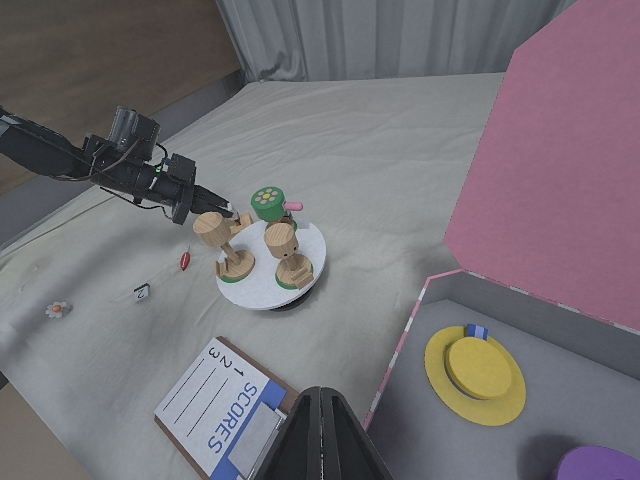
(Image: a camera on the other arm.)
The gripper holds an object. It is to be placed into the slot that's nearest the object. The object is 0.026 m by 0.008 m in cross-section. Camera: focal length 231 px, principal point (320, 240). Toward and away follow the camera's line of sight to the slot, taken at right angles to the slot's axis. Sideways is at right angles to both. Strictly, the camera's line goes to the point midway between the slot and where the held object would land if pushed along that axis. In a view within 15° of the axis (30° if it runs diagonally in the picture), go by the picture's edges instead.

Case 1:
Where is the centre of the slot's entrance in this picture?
(238, 221)

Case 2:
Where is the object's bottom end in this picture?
(237, 218)

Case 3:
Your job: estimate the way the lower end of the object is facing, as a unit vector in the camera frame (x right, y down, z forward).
[0.21, 0.63, 0.75]

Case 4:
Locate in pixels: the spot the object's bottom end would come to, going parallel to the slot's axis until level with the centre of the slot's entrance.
(238, 220)
